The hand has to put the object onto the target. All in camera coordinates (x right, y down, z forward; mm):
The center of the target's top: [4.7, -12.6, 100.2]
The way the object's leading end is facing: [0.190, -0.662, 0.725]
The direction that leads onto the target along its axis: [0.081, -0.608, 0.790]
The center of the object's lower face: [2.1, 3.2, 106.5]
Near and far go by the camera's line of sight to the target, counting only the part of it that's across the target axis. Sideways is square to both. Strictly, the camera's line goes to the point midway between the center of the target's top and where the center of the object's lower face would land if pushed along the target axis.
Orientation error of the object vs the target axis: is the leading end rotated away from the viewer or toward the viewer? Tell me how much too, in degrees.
5° toward
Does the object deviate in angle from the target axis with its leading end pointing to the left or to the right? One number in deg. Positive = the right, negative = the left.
6
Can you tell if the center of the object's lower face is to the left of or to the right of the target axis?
Left
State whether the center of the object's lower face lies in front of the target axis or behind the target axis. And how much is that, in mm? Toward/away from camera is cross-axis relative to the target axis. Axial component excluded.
16.4 mm behind
